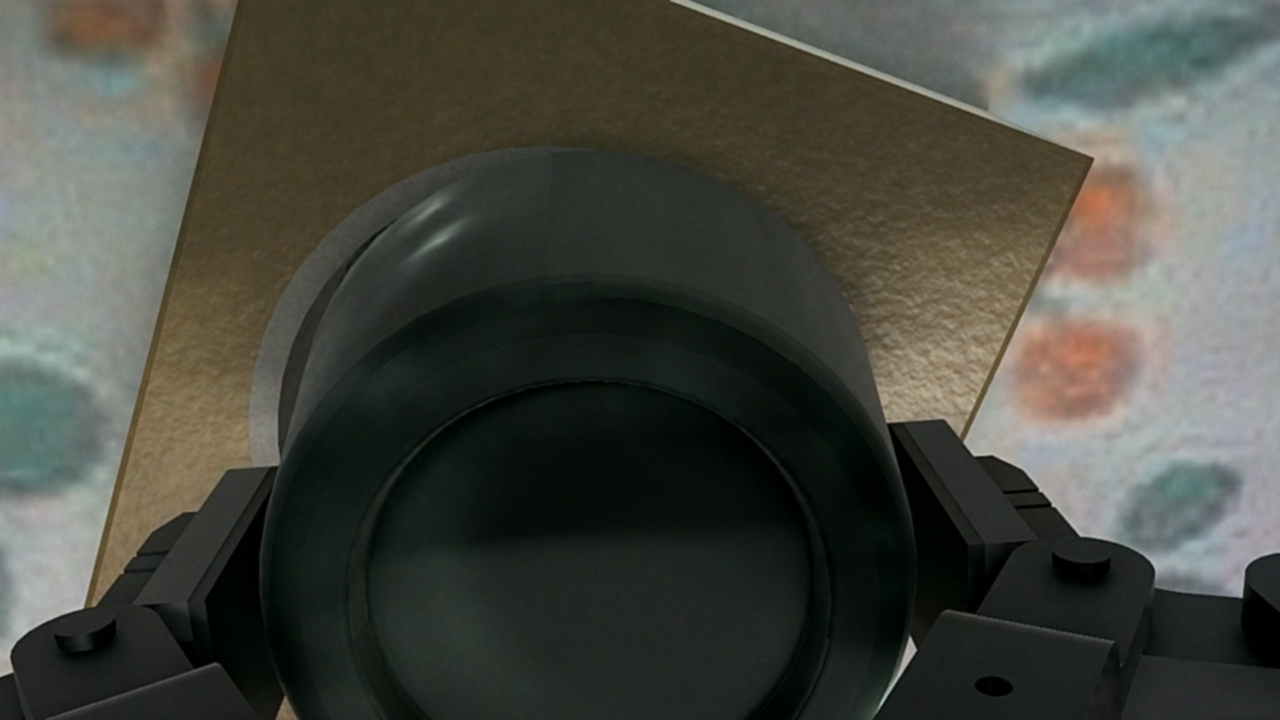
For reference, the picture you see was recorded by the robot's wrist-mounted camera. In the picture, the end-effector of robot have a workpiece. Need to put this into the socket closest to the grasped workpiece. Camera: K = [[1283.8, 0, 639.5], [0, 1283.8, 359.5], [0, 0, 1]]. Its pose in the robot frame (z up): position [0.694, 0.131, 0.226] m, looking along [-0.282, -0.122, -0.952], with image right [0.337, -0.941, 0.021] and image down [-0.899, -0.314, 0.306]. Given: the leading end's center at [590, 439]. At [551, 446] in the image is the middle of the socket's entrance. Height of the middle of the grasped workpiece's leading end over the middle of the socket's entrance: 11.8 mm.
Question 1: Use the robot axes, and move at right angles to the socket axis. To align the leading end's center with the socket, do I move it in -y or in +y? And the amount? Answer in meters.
+y, 0.0037 m

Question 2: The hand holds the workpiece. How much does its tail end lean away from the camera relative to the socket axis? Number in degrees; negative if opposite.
-2

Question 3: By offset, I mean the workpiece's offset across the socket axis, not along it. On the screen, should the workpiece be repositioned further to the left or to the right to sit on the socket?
It should be repositioned further to the left.

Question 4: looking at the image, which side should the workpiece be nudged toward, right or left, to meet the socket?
left
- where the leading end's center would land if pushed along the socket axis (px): [592, 409]

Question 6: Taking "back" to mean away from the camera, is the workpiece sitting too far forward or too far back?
too far forward

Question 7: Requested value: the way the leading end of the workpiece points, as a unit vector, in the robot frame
[-0.03, 0.01, -1.00]
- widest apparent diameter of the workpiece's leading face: 576 px
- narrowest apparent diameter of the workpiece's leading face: 541 px

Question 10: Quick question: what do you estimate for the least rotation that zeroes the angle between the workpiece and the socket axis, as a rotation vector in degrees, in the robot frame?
[0, -2, 0]
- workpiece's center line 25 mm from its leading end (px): [591, 511]
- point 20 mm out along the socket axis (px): [544, 503]

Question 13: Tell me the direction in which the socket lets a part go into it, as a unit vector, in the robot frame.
[0.00, 0.00, -1.00]
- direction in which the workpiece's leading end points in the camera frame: [-0.04, -0.28, 0.96]
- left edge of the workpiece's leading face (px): [299, 417]
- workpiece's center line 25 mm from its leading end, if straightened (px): [587, 517]
